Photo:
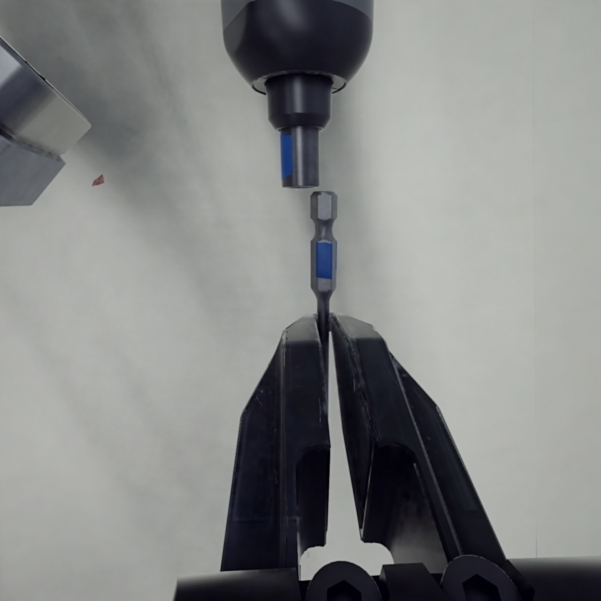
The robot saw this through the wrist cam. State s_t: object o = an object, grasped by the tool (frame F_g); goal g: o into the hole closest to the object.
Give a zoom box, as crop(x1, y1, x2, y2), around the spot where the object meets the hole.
crop(280, 170, 400, 290)
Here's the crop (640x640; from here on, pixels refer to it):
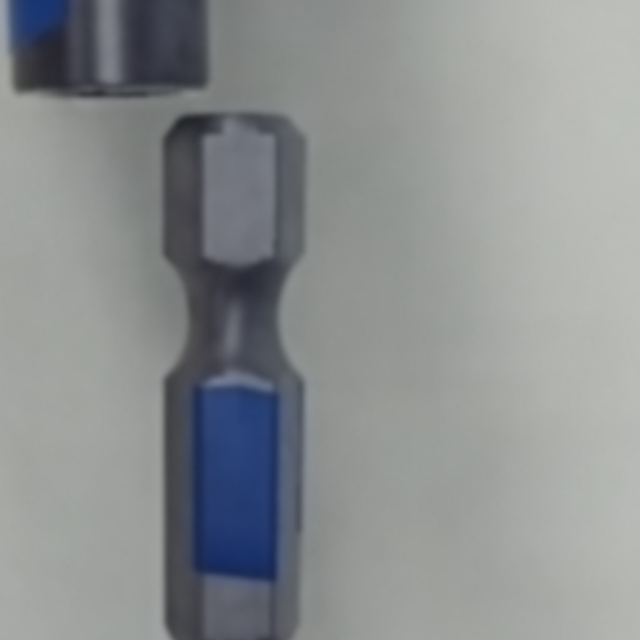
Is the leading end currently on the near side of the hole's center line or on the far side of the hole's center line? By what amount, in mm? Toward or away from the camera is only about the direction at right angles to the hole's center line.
Hard to tell from this view: probably between 10 mm to the near side and 4 mm to the far side. I'd look again from closer, or from another side.
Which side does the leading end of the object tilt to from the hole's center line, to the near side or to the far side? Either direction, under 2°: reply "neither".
neither
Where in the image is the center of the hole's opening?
(111, 94)
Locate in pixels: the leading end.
(234, 114)
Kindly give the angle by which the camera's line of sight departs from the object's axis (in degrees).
88°
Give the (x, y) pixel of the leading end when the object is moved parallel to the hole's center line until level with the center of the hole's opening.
(234, 90)
